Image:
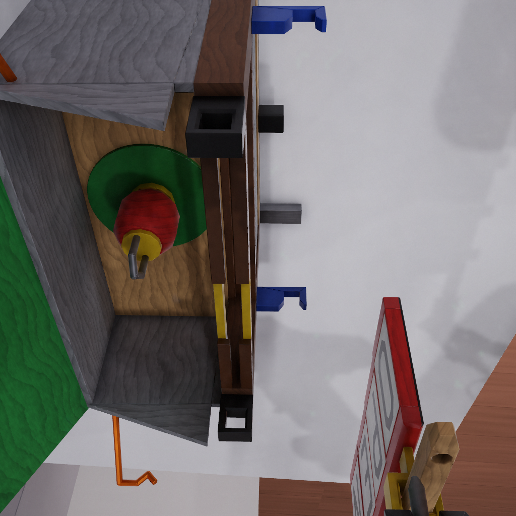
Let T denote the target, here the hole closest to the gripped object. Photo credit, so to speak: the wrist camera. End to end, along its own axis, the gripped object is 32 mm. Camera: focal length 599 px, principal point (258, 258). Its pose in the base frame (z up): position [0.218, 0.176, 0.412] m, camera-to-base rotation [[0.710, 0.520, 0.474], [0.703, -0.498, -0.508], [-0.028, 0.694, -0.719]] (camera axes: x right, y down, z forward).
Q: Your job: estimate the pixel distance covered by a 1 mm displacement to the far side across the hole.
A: 1.5
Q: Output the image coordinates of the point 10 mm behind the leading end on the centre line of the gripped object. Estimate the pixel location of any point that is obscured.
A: (419, 507)
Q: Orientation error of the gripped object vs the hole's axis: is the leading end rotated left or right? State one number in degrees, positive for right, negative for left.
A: 1
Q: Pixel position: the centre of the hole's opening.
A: (441, 458)
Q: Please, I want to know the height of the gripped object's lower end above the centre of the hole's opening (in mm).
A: 2 mm
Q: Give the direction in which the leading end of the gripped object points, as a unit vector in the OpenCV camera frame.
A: [0.02, -0.74, 0.67]
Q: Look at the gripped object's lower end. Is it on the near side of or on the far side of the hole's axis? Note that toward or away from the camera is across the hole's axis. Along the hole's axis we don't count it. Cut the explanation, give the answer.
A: Far side
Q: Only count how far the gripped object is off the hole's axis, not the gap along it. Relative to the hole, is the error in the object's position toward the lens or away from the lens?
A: Away from the lens
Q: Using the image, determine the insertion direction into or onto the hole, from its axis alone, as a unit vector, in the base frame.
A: [0.00, 0.00, -1.00]
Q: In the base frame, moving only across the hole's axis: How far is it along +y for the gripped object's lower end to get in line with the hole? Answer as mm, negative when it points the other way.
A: 12
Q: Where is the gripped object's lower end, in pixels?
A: (414, 476)
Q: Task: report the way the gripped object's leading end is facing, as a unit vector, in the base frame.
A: [-0.05, 0.05, -1.00]
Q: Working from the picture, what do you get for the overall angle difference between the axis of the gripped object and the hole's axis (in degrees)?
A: 4 degrees
